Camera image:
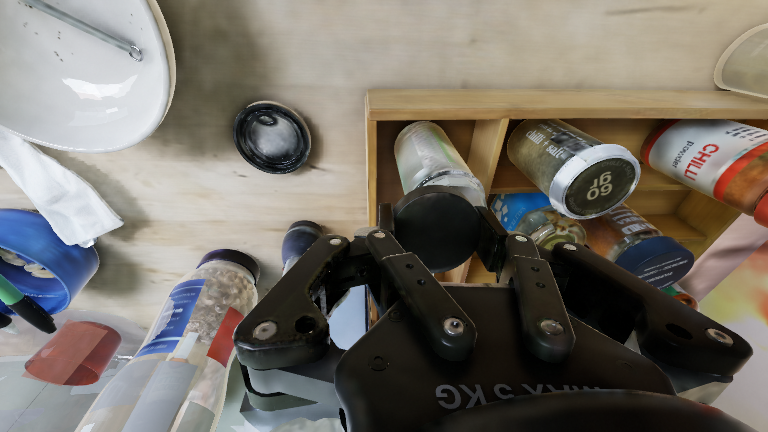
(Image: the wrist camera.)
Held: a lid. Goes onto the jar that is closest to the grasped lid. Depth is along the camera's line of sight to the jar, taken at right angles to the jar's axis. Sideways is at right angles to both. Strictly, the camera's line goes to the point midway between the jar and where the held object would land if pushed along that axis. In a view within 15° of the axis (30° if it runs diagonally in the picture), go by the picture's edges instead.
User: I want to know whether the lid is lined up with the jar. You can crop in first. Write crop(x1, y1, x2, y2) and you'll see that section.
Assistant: crop(320, 100, 550, 330)
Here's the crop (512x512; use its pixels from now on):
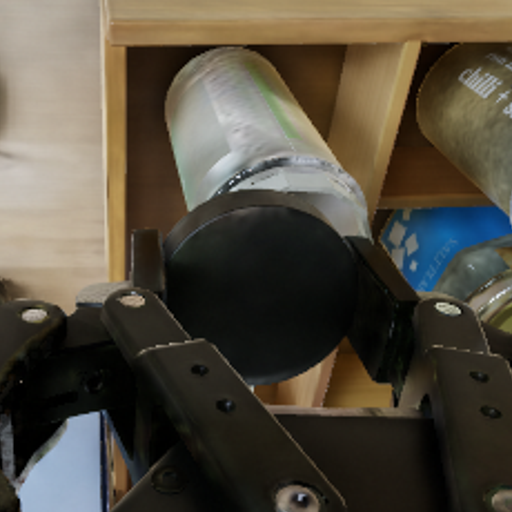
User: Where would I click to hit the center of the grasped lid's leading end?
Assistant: (249, 280)
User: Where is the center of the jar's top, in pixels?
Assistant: (290, 257)
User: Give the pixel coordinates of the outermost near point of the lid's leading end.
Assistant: (213, 197)
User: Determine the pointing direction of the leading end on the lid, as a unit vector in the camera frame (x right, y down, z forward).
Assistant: [-0.03, -0.41, 0.91]
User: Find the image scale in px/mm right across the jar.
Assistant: 3.8
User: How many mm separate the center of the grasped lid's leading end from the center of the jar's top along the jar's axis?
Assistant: 6.0 mm
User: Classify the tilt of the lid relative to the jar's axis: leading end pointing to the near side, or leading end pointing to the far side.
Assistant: far side
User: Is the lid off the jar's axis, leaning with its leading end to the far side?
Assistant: yes
